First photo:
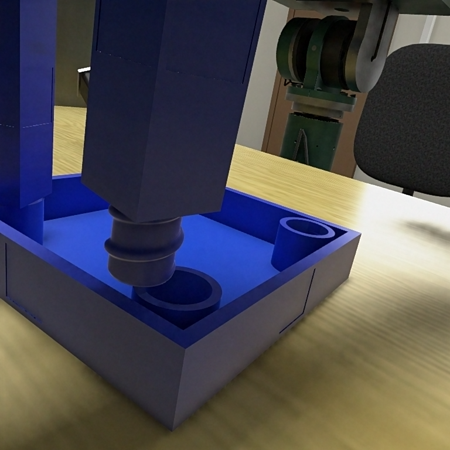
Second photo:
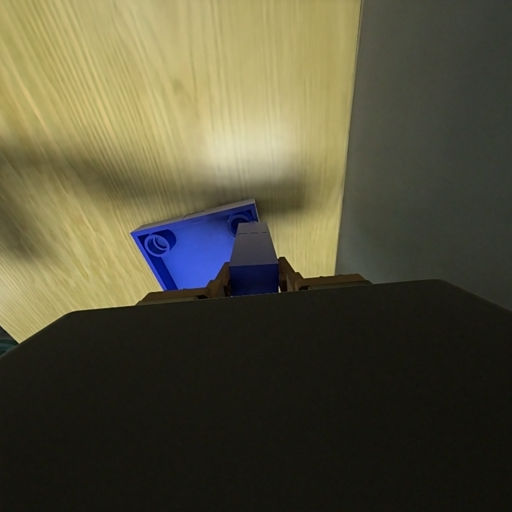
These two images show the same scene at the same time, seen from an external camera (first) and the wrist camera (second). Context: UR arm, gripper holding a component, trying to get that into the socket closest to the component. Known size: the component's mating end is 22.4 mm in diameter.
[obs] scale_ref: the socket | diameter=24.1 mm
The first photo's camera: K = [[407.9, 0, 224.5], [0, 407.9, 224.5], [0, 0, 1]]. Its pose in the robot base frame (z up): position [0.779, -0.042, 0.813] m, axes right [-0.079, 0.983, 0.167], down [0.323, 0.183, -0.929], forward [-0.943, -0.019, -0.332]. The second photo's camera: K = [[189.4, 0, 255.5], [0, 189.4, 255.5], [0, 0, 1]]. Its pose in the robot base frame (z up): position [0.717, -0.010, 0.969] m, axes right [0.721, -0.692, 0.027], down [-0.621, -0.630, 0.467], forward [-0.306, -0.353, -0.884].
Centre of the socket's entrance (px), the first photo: (178, 285)
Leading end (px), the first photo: (140, 270)
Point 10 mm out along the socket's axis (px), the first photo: (181, 260)
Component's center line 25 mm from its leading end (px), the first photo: (151, 197)
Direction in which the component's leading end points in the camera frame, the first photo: [-0.21, 0.91, 0.37]
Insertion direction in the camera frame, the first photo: [-0.17, 0.93, 0.33]
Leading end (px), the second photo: (253, 229)
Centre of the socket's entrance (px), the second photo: (239, 227)
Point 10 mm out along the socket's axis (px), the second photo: (239, 229)
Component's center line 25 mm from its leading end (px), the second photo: (253, 235)
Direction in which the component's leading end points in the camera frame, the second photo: [-0.02, -0.41, 0.91]
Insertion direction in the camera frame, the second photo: [-0.03, -0.47, 0.88]
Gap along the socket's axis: 9.7 mm
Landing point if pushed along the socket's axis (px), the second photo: (253, 226)
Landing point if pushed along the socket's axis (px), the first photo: (137, 297)

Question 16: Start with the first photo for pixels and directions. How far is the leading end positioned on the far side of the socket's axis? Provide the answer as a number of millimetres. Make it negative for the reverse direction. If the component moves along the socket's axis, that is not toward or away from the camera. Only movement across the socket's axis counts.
-10.4

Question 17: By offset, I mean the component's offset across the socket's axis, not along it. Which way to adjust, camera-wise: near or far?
Far.

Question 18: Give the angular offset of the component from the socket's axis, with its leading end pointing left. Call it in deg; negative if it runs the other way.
+2

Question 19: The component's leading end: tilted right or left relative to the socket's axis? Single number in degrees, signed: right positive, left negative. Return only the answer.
-2

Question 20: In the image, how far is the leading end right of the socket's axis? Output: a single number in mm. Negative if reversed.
-12.9

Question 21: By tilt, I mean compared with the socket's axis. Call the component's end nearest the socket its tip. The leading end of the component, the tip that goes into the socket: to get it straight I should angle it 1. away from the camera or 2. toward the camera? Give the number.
2

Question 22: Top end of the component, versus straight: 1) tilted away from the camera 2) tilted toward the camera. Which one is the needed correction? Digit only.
1

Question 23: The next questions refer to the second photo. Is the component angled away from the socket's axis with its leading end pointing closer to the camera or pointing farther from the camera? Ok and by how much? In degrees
3 deg farther
